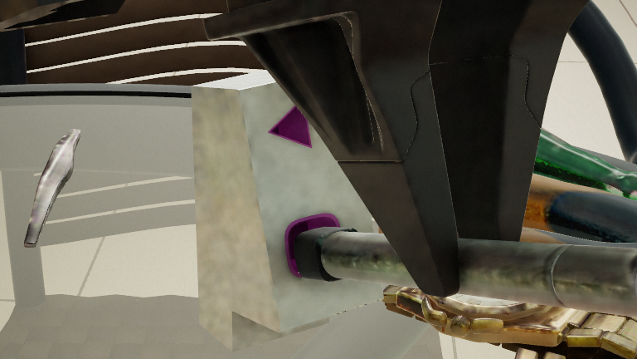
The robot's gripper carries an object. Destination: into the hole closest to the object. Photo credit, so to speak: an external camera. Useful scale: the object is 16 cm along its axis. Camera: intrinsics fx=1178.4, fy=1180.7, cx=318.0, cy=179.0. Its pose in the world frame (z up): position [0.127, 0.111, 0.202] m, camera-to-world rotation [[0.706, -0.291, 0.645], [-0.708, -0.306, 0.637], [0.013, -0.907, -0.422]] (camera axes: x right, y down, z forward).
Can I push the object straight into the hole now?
No. Swing the object's back end 6° toward the bottom of the picture and 2° to the far side, pivoting on its leading end. Move the object 2 mm toward the top of the picture and 1 mm to the near side. Then push it straight in.
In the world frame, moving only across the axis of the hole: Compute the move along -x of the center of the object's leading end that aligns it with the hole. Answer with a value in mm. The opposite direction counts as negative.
0
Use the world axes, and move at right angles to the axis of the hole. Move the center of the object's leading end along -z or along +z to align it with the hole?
+z
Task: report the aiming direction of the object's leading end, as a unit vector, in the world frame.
[0.23, 0.89, -0.39]
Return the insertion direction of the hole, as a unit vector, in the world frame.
[0.25, 0.92, -0.29]
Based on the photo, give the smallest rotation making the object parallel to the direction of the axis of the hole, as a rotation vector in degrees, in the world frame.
[6, -2, -1]
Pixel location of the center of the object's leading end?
(316, 252)
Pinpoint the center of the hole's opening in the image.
(314, 245)
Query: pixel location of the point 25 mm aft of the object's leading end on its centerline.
(360, 256)
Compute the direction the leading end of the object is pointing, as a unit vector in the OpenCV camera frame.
[-0.47, 0.01, 0.88]
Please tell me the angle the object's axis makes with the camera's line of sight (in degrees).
28
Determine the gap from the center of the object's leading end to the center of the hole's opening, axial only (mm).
1
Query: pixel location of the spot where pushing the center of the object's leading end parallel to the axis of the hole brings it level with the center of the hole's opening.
(314, 252)
